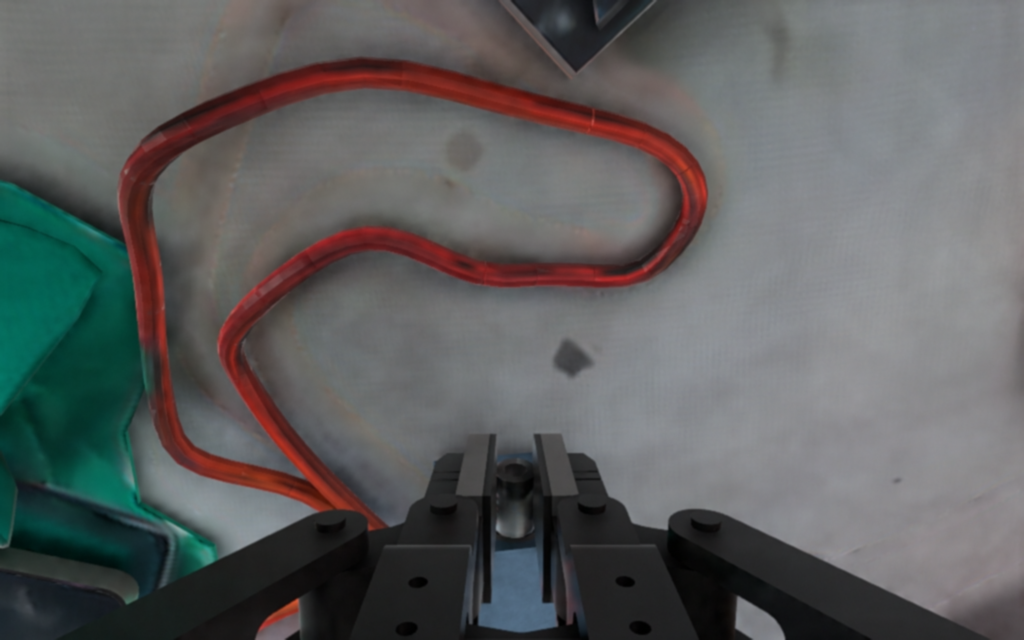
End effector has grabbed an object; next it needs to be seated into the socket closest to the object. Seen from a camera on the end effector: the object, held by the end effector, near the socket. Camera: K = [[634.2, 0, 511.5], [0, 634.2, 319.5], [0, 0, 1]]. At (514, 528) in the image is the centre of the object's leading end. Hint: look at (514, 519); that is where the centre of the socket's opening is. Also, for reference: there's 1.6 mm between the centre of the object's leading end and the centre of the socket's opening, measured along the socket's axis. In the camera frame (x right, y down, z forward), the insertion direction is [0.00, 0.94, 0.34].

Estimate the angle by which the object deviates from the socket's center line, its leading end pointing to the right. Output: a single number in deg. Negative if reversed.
0

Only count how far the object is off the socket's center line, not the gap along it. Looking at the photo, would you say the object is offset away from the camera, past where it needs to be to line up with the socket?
No

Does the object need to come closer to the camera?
No.

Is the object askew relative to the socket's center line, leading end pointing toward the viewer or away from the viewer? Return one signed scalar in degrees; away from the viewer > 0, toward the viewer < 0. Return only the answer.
1
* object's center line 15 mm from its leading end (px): (515, 477)
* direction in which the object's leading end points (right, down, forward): [0.00, 0.94, 0.35]
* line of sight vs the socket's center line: 52°
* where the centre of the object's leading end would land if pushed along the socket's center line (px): (514, 533)
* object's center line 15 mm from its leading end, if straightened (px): (514, 477)
